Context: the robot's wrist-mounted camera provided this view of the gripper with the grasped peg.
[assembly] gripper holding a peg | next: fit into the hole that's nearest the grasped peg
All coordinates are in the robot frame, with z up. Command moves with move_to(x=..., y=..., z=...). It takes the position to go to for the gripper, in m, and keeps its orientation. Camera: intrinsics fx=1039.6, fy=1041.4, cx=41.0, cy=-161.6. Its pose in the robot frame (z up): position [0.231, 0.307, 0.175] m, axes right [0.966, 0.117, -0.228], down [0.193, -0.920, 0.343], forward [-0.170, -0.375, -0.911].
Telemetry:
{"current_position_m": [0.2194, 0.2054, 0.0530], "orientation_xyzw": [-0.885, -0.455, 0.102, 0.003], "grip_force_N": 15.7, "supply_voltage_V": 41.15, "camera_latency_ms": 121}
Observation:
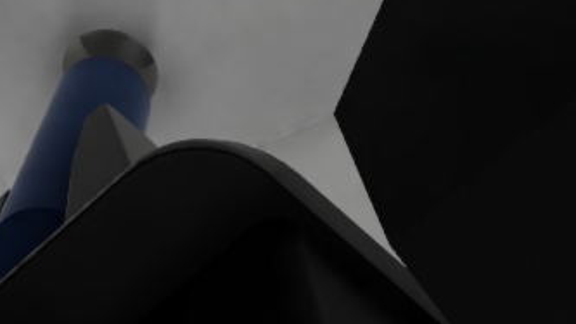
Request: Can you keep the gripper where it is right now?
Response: move_to(x=0.2194, y=0.2054, z=0.0530)

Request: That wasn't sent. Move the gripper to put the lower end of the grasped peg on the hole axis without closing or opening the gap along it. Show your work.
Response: Now at [0.2194, 0.2054, 0.0530]
Move by [-0.0004, 0.0003, 0.0000]
x: 0.2194 - 0.0004 = 0.2190
y: 0.2054 + 0.0003 = 0.2057
z: 0.0530 + 0.0000 = 0.0530
So: move_to(x=0.2190, y=0.2057, z=0.0530)
